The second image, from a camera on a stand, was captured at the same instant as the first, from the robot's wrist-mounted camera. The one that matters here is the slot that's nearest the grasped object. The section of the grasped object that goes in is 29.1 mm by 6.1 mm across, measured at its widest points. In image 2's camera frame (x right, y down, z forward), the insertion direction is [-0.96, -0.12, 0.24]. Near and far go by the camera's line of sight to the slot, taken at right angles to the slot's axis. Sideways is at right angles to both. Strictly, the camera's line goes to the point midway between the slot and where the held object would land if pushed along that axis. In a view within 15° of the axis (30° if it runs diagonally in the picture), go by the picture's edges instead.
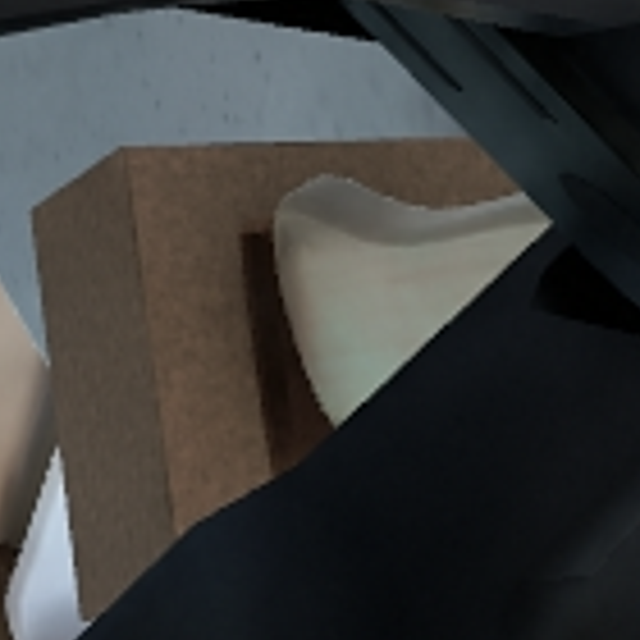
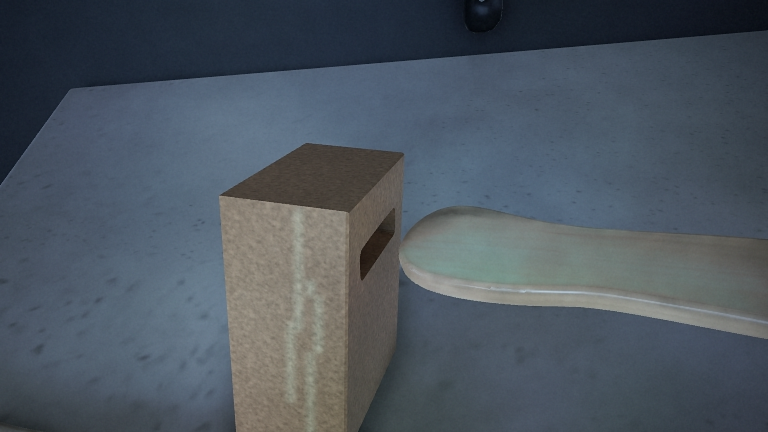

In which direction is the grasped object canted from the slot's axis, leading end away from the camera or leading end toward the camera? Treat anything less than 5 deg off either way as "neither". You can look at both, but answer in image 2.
Away
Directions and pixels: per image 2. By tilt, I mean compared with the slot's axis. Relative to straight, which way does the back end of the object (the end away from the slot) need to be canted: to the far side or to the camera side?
Far side
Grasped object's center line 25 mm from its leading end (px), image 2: (507, 249)
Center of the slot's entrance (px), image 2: (379, 240)
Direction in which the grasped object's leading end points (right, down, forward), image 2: [-0.87, -0.07, 0.49]
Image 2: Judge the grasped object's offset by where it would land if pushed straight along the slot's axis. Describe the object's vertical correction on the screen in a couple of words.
Move it down
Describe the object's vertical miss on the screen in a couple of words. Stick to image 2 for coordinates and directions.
Too far up
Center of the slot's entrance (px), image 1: (289, 352)
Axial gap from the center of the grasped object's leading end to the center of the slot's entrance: 6 mm
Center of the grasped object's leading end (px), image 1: (310, 313)
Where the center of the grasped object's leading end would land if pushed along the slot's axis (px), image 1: (284, 326)
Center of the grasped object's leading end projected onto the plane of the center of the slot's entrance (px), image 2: (382, 236)
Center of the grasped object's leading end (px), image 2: (408, 239)
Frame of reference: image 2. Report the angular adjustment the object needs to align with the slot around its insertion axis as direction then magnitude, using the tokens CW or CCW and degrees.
CW 15
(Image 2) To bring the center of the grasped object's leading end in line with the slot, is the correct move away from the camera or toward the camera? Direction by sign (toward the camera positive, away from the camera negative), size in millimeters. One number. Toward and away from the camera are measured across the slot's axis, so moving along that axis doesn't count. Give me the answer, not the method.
3
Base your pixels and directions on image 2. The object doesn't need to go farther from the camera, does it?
No, it doesn't.
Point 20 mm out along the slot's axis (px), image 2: (461, 252)
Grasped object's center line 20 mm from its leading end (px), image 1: (374, 319)
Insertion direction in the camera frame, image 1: [-0.52, 0.26, 0.81]
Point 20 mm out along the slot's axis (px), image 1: (371, 312)
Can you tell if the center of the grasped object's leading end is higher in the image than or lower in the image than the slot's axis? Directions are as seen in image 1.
Higher
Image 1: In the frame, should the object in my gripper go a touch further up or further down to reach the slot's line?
down
